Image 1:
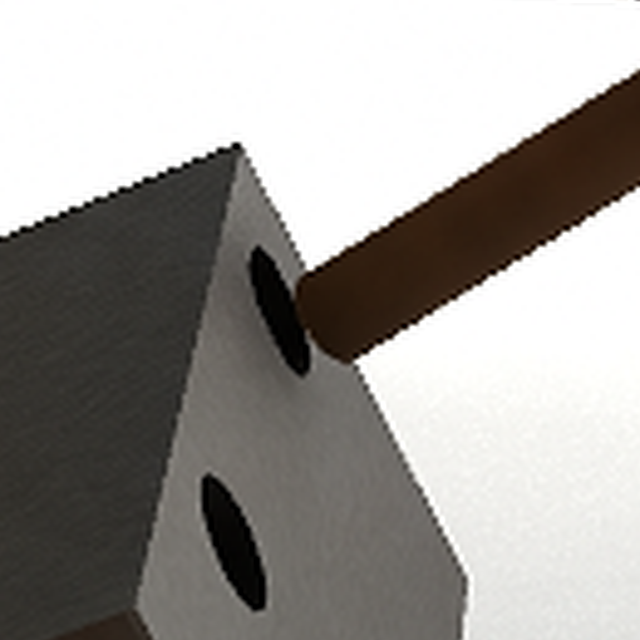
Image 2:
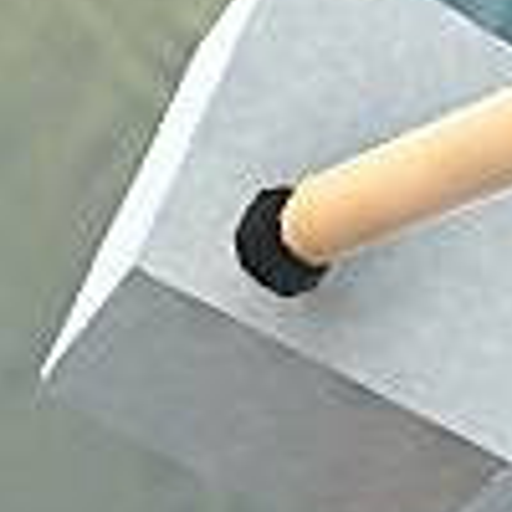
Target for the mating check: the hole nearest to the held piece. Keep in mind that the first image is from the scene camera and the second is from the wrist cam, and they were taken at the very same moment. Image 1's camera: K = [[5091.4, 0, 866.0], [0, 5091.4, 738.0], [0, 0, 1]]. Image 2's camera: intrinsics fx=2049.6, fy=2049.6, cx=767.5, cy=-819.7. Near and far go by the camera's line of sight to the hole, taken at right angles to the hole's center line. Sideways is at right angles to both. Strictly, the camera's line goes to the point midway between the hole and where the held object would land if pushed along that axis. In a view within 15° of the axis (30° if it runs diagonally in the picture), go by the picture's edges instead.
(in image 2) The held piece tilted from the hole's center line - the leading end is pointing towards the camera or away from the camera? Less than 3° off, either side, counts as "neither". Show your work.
Leading end at (314, 222)
30 mm back along its center line: (466, 158)
If it were straight, that would be at (453, 63)
The difference has a component of 49.3 px towards the camera
At about 10.05 px/mm, that's 49.3 / 10.05 = 4.9 mm
Its back end leans asin(4.9 / 30) = 9° that way, so its leading end points away from the camera
Final answer: away
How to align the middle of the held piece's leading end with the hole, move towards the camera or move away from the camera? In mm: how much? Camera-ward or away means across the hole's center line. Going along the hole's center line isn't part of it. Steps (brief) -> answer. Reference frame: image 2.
Image 2: leading end at (314, 222), hole at (285, 240)
Image 1: leading end at (319, 323), hole at (280, 312)
Let g be the gap along the axis, d the offset away from image 2's camera, and s the offset to the right in image 2
s ≈ 0.9 mm
In image 2 it looks 2.8 mm out along the axis: 0.54 g + 0.84 d = 2.8
In image 1 it looks 2.3 mm out along the axis: 0.97 g + 0.01 d - 0.25 s = 2.3
Solving: g = 2.6 mm, d = 1.7 mm
Final answer: towards, 1.7 mm
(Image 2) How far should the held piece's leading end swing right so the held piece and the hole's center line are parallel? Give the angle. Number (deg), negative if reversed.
12
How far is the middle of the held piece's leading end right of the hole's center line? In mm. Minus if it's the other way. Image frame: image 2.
0.9
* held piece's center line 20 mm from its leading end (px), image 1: (540, 188)
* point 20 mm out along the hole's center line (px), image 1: (537, 211)
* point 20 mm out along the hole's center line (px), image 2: (374, 138)
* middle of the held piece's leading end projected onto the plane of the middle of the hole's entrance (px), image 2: (303, 234)
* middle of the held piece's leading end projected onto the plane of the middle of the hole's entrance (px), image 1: (286, 336)
